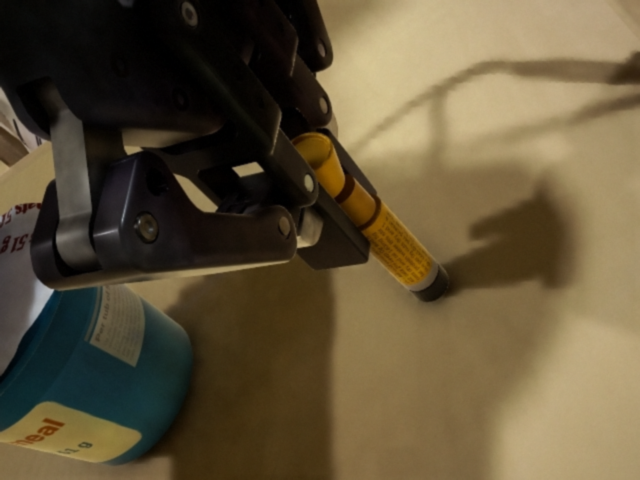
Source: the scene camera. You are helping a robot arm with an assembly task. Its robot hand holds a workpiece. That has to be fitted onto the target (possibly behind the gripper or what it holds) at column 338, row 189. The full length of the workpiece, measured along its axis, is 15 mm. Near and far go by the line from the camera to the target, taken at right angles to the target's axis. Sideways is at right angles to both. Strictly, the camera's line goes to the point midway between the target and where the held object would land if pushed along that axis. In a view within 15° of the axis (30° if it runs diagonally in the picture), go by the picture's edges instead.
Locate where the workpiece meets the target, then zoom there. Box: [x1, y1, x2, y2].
[250, 120, 380, 250]
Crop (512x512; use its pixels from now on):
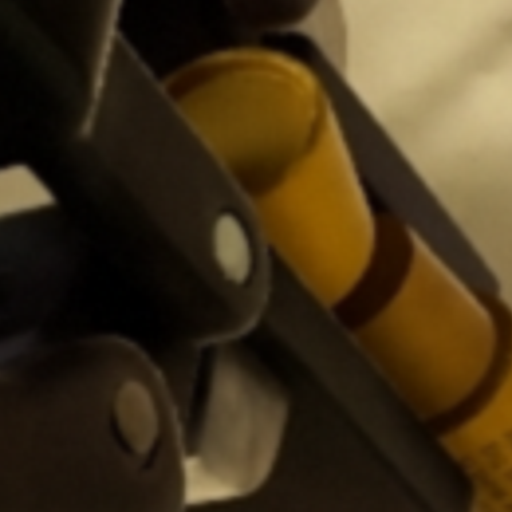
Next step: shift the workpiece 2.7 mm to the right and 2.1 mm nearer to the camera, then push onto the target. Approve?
No. Swing the workpiece's rear end 14.0° to the left and 12.4° further from the camera, pivoting on its lower end. Then make that move, and guide it straight on.
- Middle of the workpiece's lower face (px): (279, 252)
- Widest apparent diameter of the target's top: 148 px
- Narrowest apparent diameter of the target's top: 95 px
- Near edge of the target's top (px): (384, 309)
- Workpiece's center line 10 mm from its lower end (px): (244, 171)
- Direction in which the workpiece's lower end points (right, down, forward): [0.26, 0.53, 0.80]
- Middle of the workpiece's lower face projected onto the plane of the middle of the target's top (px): (313, 286)
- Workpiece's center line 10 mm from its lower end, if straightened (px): (205, 177)
